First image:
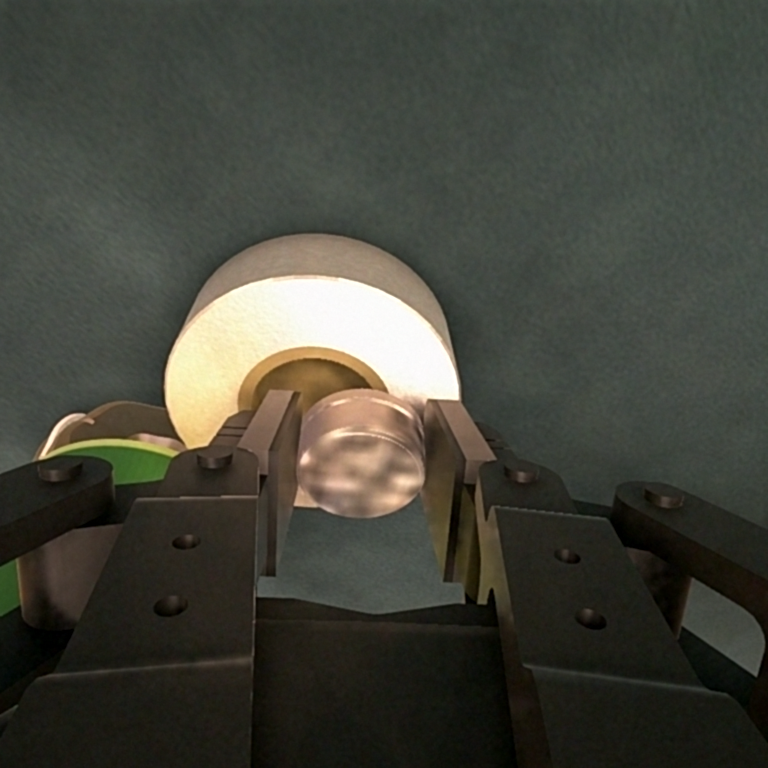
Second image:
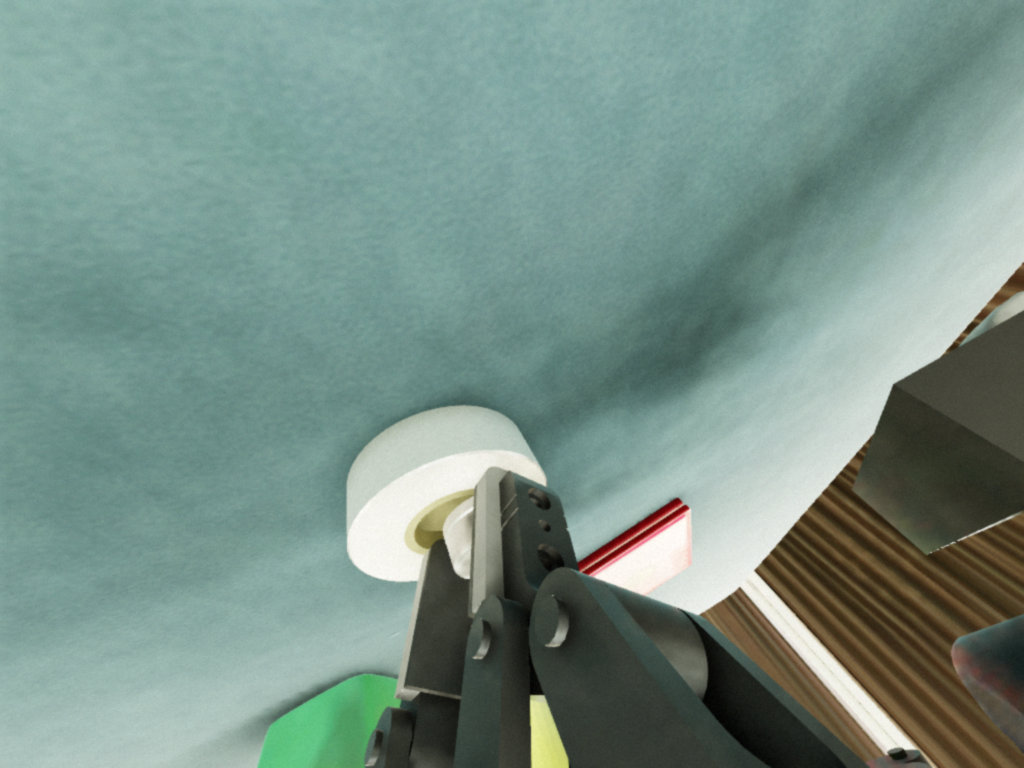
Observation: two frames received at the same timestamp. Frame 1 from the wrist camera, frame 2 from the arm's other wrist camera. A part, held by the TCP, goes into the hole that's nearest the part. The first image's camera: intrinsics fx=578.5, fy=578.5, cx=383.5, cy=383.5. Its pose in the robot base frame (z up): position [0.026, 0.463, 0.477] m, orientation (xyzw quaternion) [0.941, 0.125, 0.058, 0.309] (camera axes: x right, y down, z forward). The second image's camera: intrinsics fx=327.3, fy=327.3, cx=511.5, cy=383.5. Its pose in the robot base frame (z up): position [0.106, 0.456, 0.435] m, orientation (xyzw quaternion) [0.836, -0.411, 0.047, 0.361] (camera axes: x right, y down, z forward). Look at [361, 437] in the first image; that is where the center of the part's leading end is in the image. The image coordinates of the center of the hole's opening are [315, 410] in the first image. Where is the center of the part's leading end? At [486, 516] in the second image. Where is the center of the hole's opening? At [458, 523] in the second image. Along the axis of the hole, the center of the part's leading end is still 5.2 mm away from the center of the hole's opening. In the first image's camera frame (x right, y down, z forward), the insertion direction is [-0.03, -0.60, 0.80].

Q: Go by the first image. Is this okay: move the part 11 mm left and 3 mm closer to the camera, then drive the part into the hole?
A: Yes. It's already straight, so go ahead.
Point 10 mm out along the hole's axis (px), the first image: [312, 439]
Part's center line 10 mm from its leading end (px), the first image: [361, 469]
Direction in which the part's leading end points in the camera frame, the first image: [-0.02, -0.60, 0.80]
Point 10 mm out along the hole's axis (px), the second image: [466, 552]
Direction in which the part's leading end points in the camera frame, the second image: [-0.38, -0.57, 0.73]
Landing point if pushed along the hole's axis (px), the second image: [481, 502]
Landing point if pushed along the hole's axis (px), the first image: [361, 422]
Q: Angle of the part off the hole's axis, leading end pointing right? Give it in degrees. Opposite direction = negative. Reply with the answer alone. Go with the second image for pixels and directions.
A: 0
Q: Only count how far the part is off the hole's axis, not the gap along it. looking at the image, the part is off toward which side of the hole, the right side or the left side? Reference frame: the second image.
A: the right side
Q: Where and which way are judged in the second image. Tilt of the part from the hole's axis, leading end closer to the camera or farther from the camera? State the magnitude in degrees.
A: 1° closer
